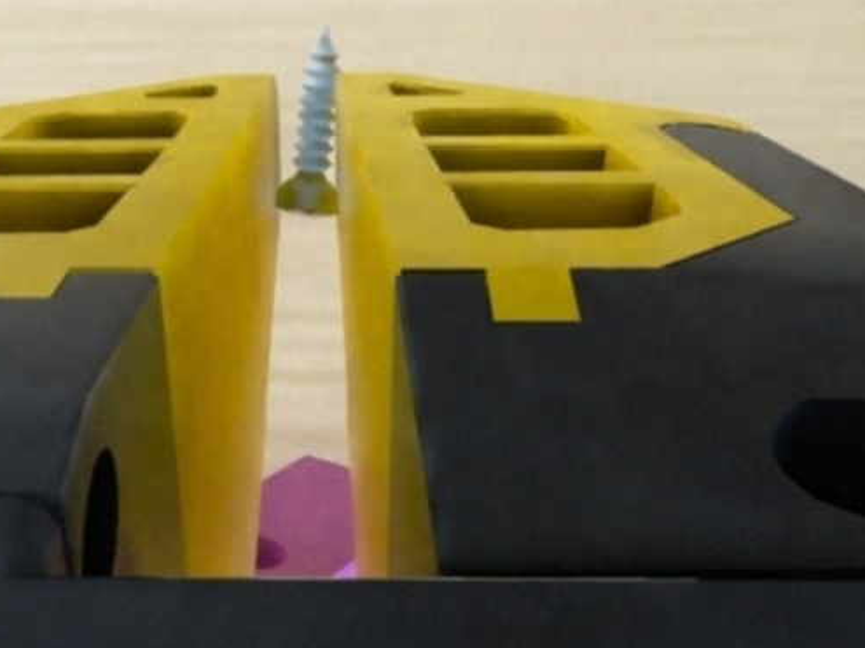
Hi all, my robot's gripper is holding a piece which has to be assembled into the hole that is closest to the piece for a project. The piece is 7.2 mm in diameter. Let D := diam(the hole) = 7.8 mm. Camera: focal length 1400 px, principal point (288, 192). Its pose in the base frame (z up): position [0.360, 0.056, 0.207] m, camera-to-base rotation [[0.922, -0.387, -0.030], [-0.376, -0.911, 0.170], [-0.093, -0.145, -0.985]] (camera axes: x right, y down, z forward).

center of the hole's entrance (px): (246, 551)
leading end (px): (306, 212)
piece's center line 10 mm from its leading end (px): (319, 99)
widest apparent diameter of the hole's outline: 83 px
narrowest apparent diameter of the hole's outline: 34 px
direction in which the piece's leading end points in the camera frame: [-0.11, 0.98, 0.17]
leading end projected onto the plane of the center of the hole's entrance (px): (261, 575)
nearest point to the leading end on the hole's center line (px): (289, 201)
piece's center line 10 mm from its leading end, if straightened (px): (320, 99)
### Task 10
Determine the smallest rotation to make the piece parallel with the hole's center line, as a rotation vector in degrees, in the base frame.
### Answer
[0, 0, -1]
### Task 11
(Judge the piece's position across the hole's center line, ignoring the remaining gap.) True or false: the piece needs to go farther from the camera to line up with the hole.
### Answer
True
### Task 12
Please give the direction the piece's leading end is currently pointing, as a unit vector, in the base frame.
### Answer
[-0.48, -0.82, -0.30]
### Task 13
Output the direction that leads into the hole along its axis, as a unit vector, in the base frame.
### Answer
[-0.49, -0.82, -0.29]
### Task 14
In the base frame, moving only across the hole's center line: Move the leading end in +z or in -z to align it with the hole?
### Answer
-z
